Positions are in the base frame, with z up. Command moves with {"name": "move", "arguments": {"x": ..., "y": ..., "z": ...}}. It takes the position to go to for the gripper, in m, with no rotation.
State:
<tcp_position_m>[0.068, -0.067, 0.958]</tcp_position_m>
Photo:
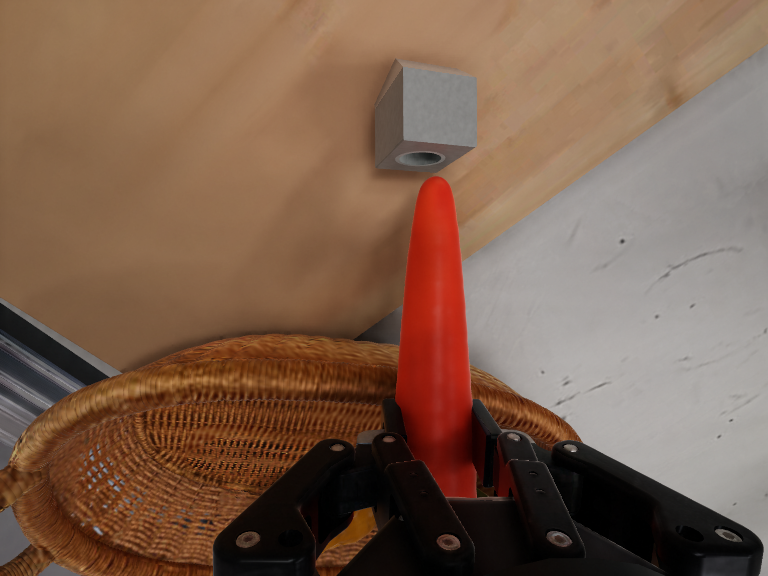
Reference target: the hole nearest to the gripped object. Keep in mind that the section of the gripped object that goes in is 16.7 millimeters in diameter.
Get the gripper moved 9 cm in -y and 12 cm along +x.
{"name": "move", "arguments": {"x": 0.188, "y": -0.157, "z": 0.958}}
